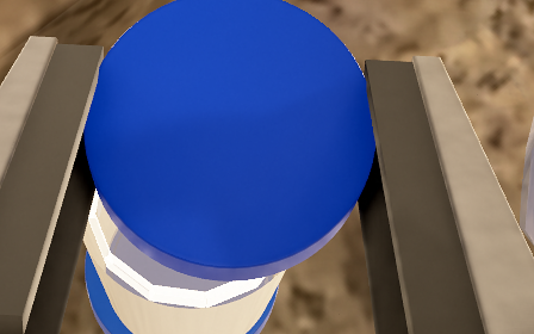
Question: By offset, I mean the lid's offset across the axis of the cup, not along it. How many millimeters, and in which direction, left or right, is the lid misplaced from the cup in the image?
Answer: 5.4 mm, right
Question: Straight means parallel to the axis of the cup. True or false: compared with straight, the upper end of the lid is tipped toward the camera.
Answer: True
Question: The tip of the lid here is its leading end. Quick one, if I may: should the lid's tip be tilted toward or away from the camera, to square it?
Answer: Toward
